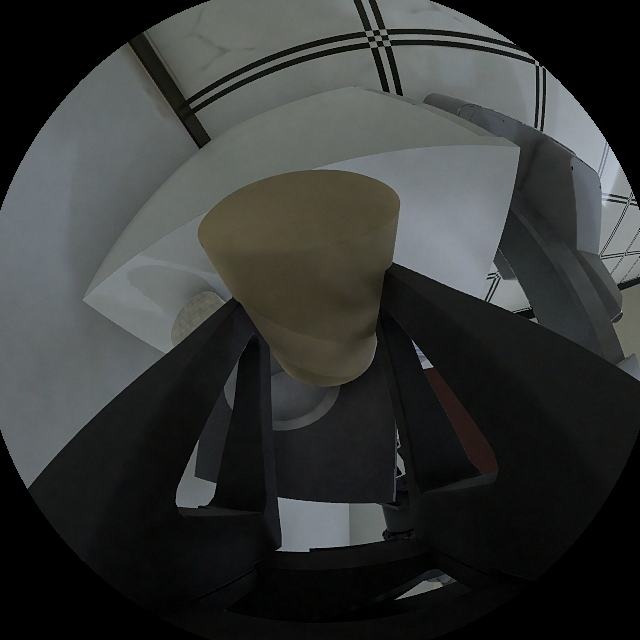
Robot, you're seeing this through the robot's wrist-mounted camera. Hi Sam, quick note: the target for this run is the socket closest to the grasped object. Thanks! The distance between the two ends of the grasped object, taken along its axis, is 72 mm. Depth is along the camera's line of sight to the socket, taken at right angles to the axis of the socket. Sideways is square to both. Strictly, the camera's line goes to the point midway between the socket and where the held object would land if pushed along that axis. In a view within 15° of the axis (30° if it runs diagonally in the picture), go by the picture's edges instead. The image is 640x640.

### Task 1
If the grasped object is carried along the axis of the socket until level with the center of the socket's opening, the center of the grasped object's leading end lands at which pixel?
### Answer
(326,353)
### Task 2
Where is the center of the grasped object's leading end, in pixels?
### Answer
(326,350)
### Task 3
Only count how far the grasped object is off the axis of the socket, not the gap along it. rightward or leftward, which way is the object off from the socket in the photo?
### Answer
rightward
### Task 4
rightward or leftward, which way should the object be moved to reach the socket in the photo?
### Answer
leftward
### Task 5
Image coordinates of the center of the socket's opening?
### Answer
(278,381)
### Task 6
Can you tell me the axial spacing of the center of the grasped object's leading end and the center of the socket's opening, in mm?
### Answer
4
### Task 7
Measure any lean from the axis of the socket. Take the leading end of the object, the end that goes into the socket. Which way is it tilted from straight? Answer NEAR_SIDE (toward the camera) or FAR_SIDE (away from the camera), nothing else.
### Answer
NEAR_SIDE
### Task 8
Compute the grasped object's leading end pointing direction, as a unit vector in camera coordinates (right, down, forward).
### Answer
[0.11, 0.53, 0.84]
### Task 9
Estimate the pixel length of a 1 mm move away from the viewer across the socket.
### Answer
2.1
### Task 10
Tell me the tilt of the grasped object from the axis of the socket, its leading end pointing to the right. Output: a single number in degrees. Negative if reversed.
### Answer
0
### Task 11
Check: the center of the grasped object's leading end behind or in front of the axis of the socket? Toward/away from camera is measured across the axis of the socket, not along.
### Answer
behind
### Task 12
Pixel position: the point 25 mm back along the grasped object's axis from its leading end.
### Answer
(320,320)
